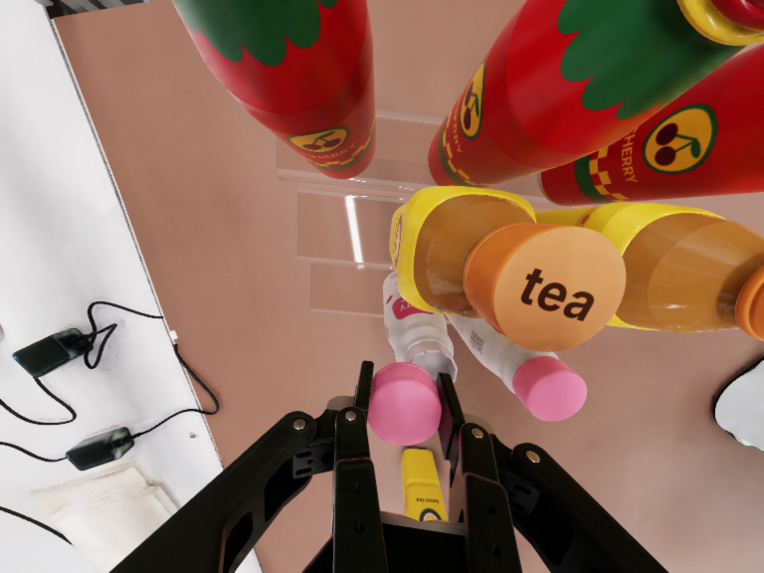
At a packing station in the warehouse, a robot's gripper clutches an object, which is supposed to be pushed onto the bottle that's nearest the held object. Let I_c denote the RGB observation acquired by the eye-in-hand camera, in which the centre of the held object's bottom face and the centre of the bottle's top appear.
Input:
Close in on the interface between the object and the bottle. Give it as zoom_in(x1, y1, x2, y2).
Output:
zoom_in(290, 280, 490, 480)
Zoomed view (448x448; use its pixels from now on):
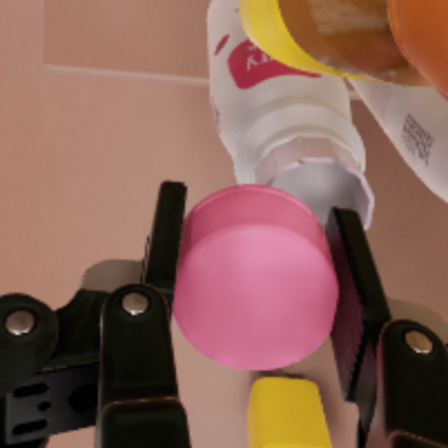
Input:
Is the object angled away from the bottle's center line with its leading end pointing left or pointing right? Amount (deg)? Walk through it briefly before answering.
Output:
Leading end at [250, 250]
10 mm back along its center line: [252, 276]
If it were straight, that would be at [254, 278]
The difference has a component of 1.2 px left
At about 4.07 px/mm, that's 1.2 / 4.07 = 0.3 mm
Its rear end leans asin(0.3 / 10) = 2° that way, so its leading end points right
Answer: right, 2°
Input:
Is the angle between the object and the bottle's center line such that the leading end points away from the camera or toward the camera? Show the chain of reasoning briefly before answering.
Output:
If it were straight, the object would be seen about 39° from end-on
It's seen about 36° from end-on
Its rear end leans 39 - 36 = 3° toward the camera, so its leading end points away from the camera
Answer: away
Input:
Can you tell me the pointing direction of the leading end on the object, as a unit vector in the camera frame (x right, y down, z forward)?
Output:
[0.03, -0.21, 0.98]
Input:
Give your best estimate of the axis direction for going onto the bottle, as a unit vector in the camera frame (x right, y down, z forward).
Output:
[-0.01, -0.27, 0.96]
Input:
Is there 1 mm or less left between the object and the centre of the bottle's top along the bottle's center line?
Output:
no
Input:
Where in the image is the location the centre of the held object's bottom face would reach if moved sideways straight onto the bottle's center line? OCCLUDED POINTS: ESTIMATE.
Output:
[325, 239]
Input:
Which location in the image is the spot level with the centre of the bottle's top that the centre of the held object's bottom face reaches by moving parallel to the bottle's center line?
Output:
[246, 219]
